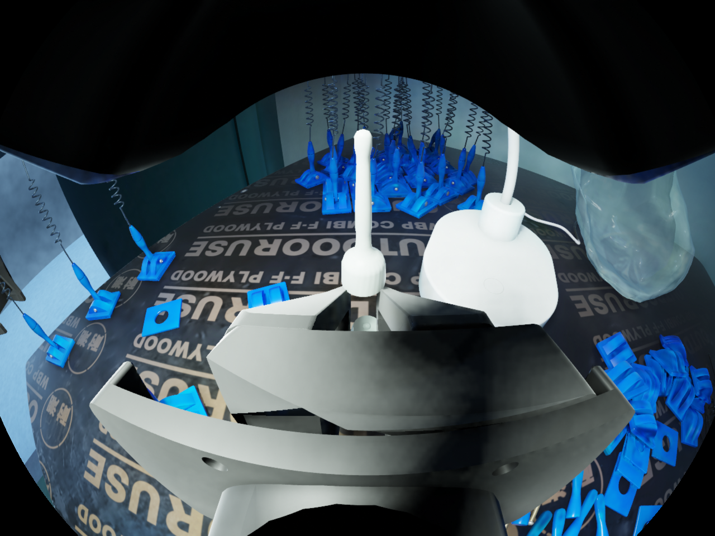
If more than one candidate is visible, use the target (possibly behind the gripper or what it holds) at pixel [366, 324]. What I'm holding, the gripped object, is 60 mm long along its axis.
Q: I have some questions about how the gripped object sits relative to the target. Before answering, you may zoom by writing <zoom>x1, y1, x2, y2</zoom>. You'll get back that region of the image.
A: <zoom>320, 220, 460, 360</zoom>
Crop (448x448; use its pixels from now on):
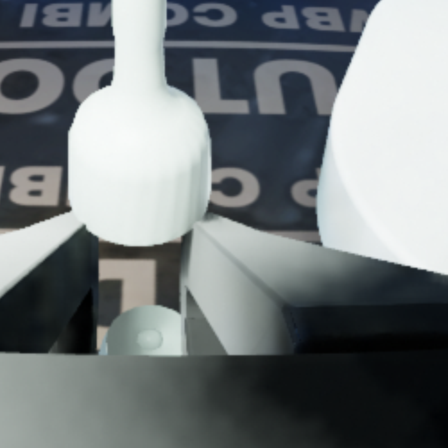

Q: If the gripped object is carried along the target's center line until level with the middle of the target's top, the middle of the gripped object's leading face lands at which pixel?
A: (139,322)

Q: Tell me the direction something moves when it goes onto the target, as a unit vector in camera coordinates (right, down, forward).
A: [0.02, 0.74, 0.67]

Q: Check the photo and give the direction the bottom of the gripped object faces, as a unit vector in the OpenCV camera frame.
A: [0.01, 0.74, 0.68]

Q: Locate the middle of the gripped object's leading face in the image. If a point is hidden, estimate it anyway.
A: (139,194)

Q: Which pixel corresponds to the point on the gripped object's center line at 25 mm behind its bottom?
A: (139,33)

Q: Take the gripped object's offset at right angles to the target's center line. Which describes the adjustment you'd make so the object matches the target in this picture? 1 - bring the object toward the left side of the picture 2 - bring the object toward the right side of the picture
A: 2

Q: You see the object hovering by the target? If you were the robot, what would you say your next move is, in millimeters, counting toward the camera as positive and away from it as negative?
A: +2.0 mm

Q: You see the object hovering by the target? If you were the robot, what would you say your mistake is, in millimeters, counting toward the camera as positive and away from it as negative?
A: -2.0 mm

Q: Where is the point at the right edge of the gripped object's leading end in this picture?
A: (209,194)

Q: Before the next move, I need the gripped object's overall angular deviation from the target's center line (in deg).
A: 0°
